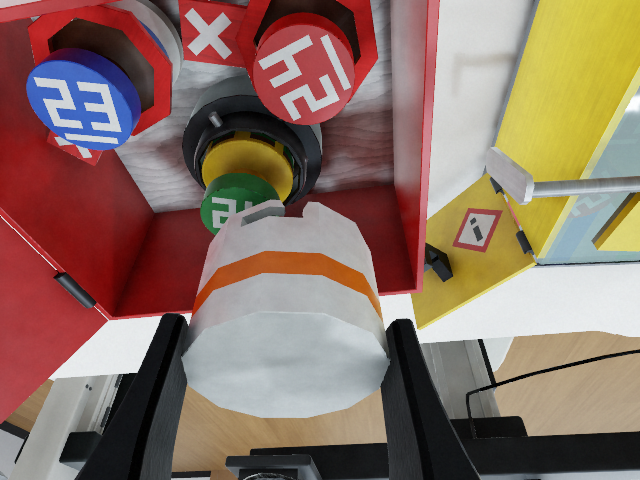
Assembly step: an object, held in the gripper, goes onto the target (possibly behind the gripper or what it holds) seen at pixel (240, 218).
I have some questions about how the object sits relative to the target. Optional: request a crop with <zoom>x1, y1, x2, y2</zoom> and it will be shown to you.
<zoom>170, 140, 460, 430</zoom>
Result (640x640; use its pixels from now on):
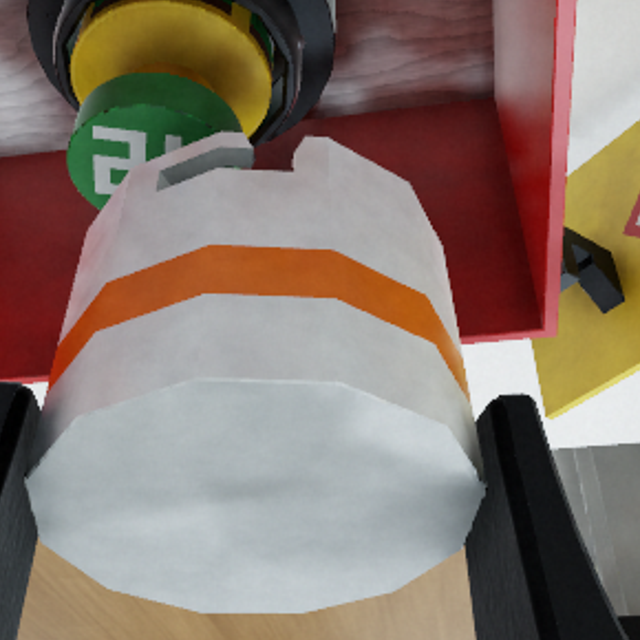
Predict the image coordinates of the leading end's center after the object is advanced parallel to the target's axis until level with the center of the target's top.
[270, 195]
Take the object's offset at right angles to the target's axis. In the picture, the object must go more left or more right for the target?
More left
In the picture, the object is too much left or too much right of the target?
Too much right
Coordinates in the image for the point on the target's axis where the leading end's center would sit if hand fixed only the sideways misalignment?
[139, 248]
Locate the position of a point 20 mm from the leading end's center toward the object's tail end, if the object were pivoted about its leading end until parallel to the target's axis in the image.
[260, 364]
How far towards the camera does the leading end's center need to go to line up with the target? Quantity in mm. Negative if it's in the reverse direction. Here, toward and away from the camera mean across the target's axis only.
2.0
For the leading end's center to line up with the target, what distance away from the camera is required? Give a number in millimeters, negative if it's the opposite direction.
-2.0
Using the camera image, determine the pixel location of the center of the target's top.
[154, 172]
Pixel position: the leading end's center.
[265, 271]
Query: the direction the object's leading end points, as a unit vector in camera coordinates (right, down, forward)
[-0.03, -0.67, 0.74]
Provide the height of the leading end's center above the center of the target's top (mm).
19.2
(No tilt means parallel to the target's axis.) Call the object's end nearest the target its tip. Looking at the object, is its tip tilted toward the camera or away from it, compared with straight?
away
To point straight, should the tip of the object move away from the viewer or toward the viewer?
toward
